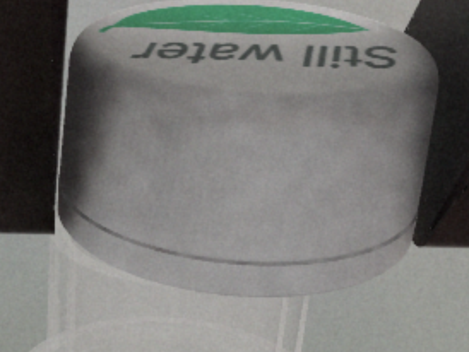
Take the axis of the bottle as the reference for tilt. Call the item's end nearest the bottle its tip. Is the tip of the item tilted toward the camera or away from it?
away

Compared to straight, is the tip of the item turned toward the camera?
No

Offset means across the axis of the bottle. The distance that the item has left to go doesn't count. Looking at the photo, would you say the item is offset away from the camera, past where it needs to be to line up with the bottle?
No

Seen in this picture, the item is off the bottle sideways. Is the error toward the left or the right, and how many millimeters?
Toward the right, 4.5 mm
